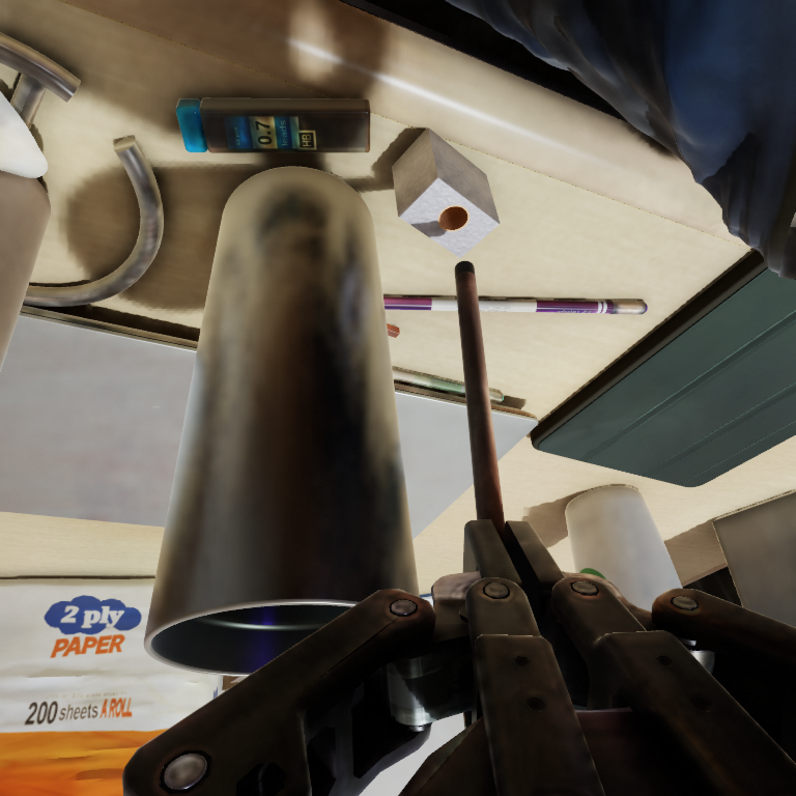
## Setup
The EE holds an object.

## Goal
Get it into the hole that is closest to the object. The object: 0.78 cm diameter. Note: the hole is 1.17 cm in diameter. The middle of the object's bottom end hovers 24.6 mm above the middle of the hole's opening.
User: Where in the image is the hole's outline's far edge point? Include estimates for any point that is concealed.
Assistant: (456, 229)

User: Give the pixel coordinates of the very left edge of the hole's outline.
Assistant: (439, 222)

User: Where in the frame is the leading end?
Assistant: (464, 267)

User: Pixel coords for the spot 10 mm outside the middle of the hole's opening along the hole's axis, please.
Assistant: (457, 234)

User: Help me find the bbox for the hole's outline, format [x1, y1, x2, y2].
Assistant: [439, 206, 467, 230]

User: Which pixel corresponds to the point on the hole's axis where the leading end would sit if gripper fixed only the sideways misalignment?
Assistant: (462, 258)

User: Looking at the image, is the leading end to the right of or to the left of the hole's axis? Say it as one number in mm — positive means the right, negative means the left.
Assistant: 0.0

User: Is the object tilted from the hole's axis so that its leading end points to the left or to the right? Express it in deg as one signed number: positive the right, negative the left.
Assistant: 4

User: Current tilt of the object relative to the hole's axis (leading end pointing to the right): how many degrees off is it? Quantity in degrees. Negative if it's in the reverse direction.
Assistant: 4

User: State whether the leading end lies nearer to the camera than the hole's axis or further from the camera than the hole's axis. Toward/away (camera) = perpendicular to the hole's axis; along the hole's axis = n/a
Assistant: further

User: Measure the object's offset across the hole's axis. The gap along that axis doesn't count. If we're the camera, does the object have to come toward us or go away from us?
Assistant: toward us

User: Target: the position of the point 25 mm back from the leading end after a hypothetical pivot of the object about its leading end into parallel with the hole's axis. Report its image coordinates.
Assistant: (473, 313)

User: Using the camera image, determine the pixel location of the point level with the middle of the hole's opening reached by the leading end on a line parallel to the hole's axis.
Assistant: (455, 226)

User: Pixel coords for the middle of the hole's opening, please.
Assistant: (453, 218)

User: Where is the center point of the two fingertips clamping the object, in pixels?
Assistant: (495, 550)

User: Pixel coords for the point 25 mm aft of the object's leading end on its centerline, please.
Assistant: (469, 313)
